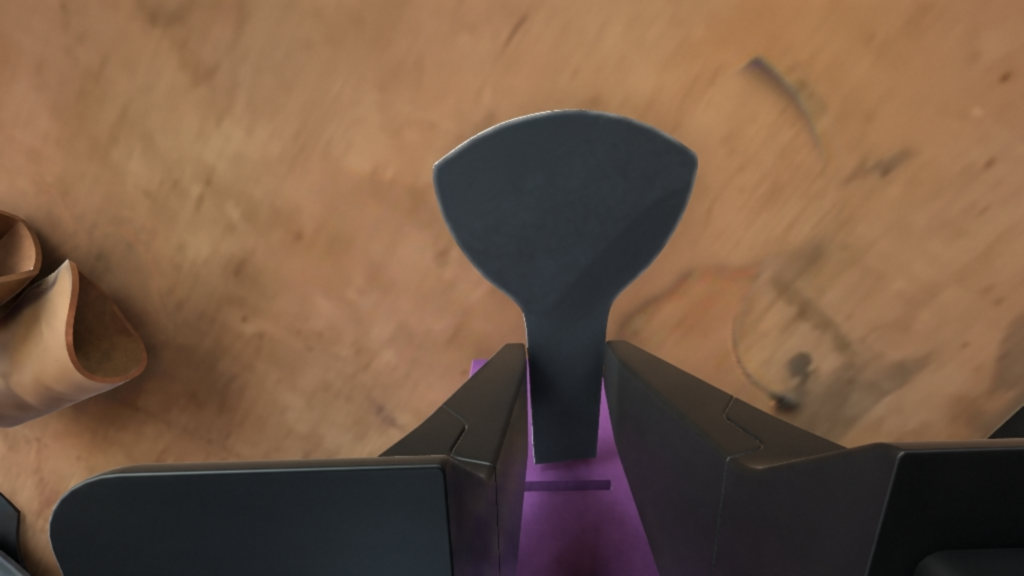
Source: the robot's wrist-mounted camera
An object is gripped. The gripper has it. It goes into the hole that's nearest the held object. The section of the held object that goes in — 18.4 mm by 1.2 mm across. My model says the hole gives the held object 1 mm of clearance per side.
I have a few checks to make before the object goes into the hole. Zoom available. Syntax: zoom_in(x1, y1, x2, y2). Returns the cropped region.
zoom_in(370, 146, 800, 576)
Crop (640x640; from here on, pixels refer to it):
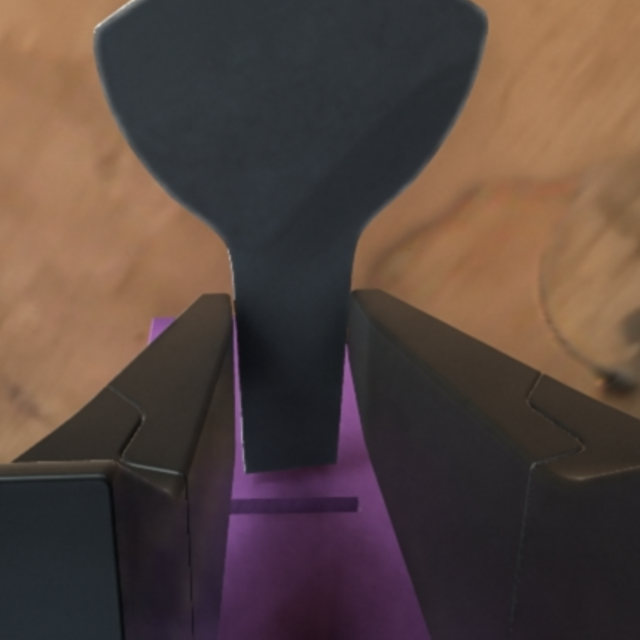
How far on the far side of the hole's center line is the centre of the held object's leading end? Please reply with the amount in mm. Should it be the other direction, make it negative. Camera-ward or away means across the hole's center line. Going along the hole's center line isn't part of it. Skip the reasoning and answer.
6.2
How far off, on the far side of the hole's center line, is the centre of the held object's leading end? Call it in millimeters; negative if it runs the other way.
6.2
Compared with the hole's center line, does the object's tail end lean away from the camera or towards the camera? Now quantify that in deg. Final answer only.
0°
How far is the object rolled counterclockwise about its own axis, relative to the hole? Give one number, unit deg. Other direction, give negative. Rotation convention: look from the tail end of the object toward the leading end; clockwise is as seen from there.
8
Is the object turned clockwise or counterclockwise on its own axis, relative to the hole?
Counterclockwise
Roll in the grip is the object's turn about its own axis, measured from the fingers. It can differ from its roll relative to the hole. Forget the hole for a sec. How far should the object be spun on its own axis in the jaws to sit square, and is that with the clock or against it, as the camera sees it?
7 degrees with the clock
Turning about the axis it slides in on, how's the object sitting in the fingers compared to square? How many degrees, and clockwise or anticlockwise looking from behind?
7 degrees anticlockwise
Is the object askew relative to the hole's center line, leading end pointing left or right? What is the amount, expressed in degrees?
0°
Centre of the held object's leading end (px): (290,466)
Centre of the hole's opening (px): (287,505)
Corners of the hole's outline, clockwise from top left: (215,499), (358,496), (362,512), (215,514)
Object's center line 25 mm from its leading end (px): (292,315)
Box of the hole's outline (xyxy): [215, 496, 362, 514]
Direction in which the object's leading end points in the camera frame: [0.03, 0.94, 0.34]
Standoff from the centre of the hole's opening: 1.8 mm
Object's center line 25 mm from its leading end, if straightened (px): (290,315)
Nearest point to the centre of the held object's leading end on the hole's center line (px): (287,495)
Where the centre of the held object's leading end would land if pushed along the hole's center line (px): (290,476)
